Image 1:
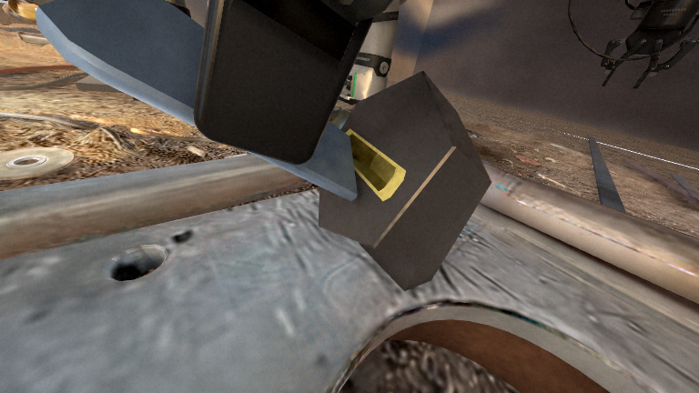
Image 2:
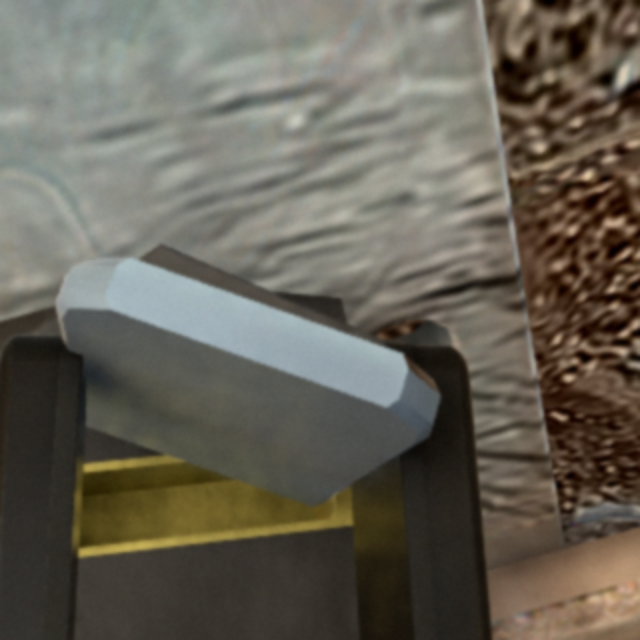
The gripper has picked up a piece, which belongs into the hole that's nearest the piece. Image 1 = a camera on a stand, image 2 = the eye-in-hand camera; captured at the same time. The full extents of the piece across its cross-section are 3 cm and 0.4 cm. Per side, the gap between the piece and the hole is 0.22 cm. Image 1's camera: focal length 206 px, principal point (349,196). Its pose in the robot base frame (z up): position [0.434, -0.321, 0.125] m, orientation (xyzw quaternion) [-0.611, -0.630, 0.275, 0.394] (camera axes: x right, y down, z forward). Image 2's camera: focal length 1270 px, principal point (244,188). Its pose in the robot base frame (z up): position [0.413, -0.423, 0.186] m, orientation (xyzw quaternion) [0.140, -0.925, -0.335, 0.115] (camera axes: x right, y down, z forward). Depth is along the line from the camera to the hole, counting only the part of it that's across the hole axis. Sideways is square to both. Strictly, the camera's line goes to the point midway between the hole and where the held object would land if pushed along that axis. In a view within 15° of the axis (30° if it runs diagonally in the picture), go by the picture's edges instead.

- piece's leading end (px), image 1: (349,165)
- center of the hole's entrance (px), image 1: (363,157)
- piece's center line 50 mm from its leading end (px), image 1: (179,59)
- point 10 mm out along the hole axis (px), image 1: (340,144)
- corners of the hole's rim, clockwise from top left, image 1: (351,132), (397,169), (380,193), (340,150)
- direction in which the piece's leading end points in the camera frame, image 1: [0.71, 0.35, 0.60]
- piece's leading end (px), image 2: (204,449)
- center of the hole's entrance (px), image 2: (188,498)
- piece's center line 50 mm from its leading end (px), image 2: (240,368)
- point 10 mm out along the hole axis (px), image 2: (192,483)
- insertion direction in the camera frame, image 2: [-0.09, 0.39, 0.92]
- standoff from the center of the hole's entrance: 2 mm
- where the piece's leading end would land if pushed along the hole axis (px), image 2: (203,452)
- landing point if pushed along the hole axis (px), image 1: (352,167)

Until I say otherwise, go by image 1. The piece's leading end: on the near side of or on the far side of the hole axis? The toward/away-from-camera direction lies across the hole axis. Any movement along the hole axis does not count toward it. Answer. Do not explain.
far side

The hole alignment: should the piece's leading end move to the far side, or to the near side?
near side

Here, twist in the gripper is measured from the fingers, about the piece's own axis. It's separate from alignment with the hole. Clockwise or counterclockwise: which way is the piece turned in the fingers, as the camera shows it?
clockwise

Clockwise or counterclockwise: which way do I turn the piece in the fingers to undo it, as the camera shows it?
counterclockwise

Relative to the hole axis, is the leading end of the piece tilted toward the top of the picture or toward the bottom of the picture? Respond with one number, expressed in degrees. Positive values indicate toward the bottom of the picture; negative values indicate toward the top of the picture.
3.6

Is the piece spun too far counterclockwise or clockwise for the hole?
Clockwise

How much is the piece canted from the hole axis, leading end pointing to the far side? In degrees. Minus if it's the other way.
1.1

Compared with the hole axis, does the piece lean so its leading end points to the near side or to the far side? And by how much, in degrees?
far side, 1.1°
